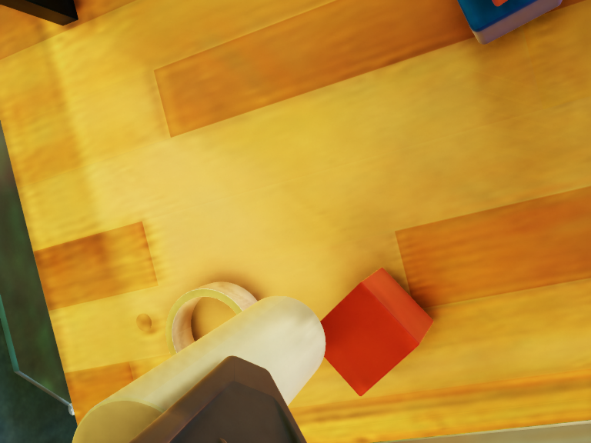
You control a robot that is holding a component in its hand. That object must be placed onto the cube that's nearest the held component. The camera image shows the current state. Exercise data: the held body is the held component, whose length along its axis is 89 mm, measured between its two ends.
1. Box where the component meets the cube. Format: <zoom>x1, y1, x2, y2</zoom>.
<zoom>180, 113, 510, 443</zoom>
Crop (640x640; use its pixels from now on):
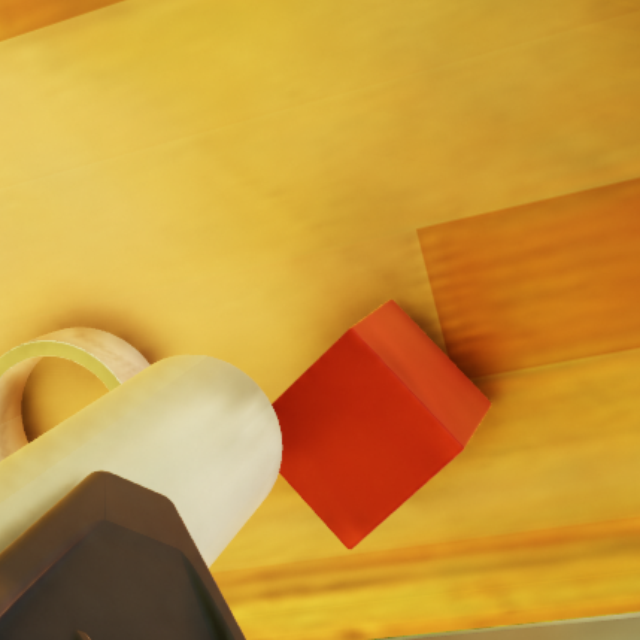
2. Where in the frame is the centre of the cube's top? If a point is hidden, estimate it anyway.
(349, 440)
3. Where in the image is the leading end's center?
(198, 439)
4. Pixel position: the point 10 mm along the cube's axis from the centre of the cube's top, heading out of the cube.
(333, 456)
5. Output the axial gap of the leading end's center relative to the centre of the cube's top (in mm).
21
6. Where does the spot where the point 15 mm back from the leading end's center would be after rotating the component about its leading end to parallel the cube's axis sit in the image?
(161, 464)
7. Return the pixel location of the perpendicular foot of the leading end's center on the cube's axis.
(314, 475)
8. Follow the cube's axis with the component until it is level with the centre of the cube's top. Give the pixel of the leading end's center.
(242, 408)
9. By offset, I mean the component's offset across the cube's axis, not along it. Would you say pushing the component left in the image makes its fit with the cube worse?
Yes
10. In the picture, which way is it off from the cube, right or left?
left
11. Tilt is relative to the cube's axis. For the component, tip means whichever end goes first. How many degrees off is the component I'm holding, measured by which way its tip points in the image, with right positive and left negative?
-4.2°
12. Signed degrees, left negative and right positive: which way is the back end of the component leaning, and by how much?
+4.2°
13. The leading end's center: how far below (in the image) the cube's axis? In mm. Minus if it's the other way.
-4
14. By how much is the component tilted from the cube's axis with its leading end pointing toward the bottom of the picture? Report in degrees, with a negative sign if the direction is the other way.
-0.6
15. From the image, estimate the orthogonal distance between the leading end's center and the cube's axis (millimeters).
20
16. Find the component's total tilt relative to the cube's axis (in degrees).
4.2
